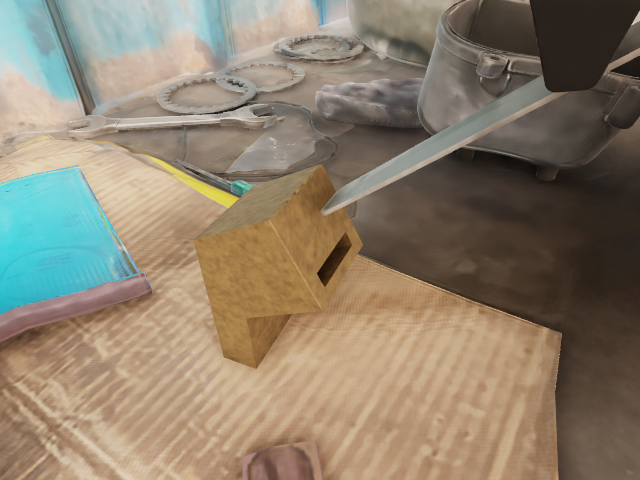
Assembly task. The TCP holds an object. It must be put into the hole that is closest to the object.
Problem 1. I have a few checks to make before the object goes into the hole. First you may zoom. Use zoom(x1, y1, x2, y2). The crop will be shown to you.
zoom(240, 0, 630, 390)
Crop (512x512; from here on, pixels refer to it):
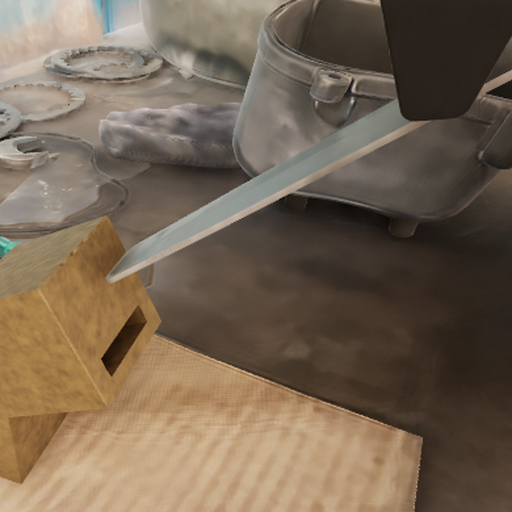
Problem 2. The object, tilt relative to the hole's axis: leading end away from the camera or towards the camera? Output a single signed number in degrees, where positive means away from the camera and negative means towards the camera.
5
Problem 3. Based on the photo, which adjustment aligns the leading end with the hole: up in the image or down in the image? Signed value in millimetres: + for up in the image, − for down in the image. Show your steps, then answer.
Leading end at (116, 267), hole at (125, 339)
Gap along the axis ≈ 2.8 mm
Pushed straight in, it lands at (109, 268)
Its miss has a component of 72.0 px up in the image
Scale that way ≈ 3.19 px/mm
Offset = 72.0 / 3.19 = 22.6 mm
=> -22.6
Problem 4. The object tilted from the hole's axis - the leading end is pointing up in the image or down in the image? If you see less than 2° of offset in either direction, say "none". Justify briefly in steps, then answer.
Leading end at (116, 267)
50 mm back along its center line: (254, 193)
If it were straight, that would be at (270, 226)
The difference has a component of 34.7 px up in the image
At about 3.87 px/mm, that's 34.7 / 3.87 = 9.0 mm
Its rear end leans asin(9.0 / 50) = 10° that way, so its leading end points down in the image
=> down
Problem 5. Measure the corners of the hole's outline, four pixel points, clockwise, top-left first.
(138, 303), (147, 321), (111, 378), (100, 359)
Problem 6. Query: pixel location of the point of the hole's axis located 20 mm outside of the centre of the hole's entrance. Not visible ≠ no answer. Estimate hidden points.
(180, 329)
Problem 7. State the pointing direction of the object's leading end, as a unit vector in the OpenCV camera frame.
[-0.69, 0.33, 0.64]
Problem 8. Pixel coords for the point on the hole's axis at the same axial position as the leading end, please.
(132, 337)
